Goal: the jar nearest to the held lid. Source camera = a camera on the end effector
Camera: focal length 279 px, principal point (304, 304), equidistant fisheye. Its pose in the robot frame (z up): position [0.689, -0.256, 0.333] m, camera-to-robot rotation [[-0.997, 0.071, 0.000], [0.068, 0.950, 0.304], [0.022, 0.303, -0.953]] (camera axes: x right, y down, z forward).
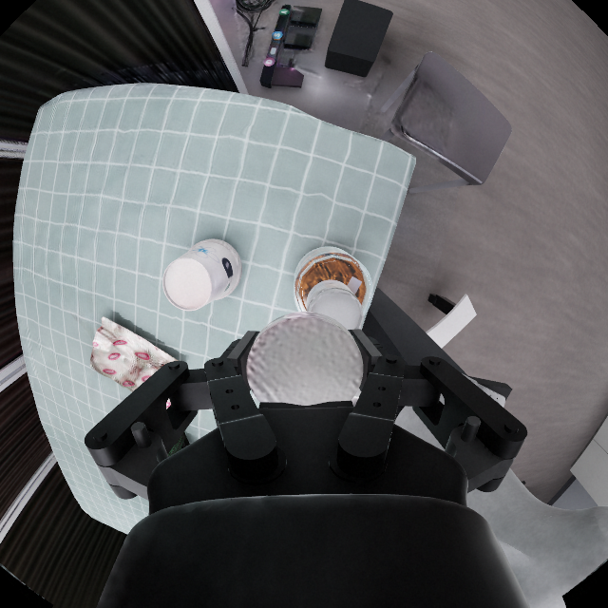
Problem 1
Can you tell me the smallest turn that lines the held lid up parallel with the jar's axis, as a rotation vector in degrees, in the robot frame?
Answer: [-5, 0, 0]
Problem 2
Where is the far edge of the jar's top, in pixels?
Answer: (340, 343)
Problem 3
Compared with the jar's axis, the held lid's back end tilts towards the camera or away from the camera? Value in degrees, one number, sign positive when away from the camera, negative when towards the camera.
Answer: -5
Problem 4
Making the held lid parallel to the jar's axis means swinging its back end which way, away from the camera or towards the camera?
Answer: Away
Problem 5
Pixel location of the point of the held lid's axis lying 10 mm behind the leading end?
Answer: (304, 373)
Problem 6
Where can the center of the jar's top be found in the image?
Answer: (335, 318)
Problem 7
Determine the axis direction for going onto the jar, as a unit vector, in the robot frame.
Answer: [0.00, 0.00, -1.00]
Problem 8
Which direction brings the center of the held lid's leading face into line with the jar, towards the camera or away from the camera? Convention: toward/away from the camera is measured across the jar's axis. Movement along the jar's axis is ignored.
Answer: Away
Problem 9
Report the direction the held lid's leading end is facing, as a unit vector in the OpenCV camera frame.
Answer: [-0.01, -0.22, 0.97]
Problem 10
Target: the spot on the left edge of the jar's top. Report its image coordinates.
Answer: (308, 324)
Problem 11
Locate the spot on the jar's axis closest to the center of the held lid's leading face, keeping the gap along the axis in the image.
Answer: (360, 385)
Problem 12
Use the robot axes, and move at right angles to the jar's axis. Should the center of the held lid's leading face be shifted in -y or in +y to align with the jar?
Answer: +y
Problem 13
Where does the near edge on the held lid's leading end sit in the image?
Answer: (291, 312)
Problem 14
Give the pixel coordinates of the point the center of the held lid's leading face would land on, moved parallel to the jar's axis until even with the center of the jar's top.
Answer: (301, 303)
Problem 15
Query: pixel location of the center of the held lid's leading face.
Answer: (304, 364)
